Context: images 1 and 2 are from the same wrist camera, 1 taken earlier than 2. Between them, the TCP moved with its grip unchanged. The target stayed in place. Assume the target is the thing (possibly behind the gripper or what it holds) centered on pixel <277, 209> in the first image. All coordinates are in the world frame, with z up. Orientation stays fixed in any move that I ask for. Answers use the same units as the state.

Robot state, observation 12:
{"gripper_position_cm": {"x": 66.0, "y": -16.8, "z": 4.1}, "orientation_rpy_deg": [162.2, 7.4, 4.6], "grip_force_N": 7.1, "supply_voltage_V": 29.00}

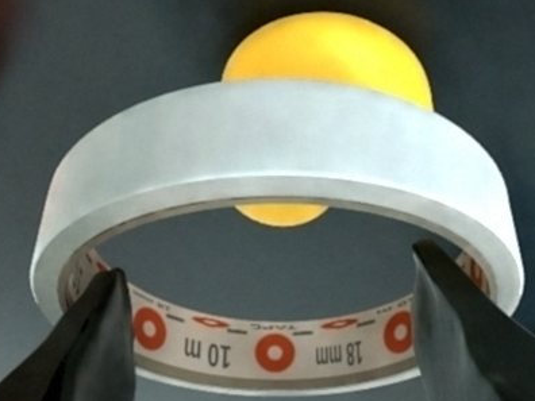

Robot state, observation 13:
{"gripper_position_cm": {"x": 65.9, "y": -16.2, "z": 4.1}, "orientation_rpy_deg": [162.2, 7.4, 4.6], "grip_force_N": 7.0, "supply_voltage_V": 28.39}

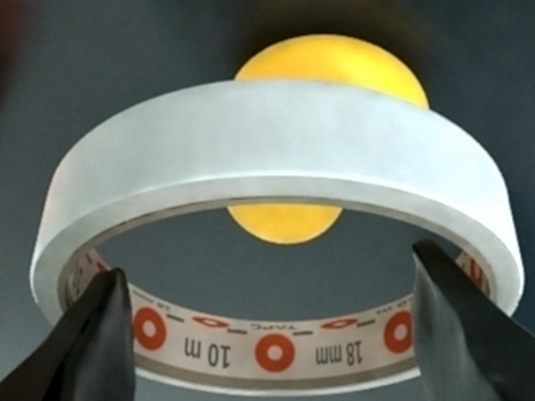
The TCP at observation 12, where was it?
{"x": 66.0, "y": -16.8, "z": 4.1}

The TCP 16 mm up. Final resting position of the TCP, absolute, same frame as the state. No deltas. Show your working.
Now at {"x": 65.9, "y": -16.2, "z": 4.1}
Move by {"x": 0.0, "y": 0.0, "z": 1.6}
x: 65.9 + 0.0 = 65.9
y: -16.2 + 0.0 = -16.2
z: 4.1 + 1.6 = 5.7
Answer: {"x": 65.9, "y": -16.2, "z": 5.7}

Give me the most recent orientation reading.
[162.2, 7.4, 4.6]
